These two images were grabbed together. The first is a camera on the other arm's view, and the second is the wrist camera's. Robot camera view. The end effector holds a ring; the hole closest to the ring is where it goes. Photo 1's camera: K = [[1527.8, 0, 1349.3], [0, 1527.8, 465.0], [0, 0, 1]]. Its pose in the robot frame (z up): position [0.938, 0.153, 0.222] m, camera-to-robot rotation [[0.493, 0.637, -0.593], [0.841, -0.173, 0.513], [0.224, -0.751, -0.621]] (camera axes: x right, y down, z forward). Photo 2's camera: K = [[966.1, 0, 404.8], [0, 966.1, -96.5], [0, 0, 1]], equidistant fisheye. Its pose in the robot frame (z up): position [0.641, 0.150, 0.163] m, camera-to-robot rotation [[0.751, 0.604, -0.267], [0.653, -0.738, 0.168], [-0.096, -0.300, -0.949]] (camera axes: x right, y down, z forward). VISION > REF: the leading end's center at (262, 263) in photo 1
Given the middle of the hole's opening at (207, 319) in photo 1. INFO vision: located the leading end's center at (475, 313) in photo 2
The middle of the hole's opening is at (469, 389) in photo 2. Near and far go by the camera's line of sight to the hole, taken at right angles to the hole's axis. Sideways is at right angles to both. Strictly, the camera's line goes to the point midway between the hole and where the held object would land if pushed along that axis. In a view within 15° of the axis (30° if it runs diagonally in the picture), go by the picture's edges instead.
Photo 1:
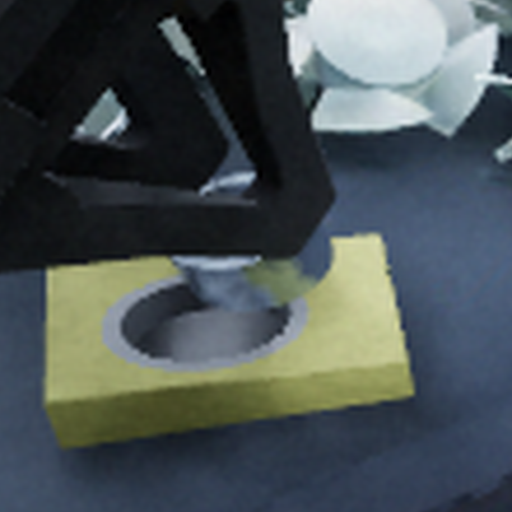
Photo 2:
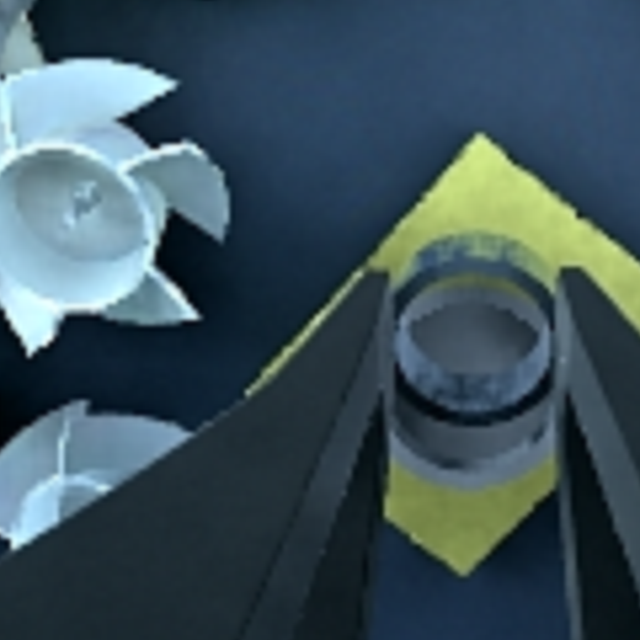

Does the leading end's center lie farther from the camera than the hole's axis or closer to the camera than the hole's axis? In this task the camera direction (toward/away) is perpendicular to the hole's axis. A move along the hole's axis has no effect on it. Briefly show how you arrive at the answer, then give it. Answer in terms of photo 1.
Leading end at (262, 263), hole at (207, 319)
Gap along the axis ≈ 6.1 mm
Pushed straight in, it lands at (269, 290)
Its miss has a component of 19.9 px farther from the camera
Scale that way ≈ 3.19 px/mm
Offset = 19.9 / 3.19 = 6.2 mm
Answer: farther

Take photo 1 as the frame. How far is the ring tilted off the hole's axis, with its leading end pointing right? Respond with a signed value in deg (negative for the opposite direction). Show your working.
Leading end at (262, 263)
10 mm back along its center line: (237, 224)
If it were straight, that would be at (249, 217)
The difference has a component of 13.9 px left
At about 6.75 px/mm, that's 13.9 / 6.75 = 2.1 mm
Its back end leans asin(2.1 / 10) = 12° that way, so its leading end points right
Answer: 12

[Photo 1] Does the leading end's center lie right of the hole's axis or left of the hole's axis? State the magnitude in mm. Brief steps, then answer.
Leading end at (262, 263), hole at (207, 319)
Gap along the axis ≈ 6.1 mm
Pushed straight in, it lands at (269, 290)
Its miss has a component of 67.4 px right
Scale that way ≈ 6.63 px/mm
Offset = 67.4 / 6.63 = 10.2 mm
Answer: 10.2 mm right
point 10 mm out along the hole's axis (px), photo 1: (194, 273)
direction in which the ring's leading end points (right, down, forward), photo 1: [-0.14, 0.59, 0.80]
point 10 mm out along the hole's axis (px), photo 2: (467, 403)
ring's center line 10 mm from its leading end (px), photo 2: (473, 341)
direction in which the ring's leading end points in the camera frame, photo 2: [0.10, 0.05, 0.99]
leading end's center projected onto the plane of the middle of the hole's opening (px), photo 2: (476, 308)
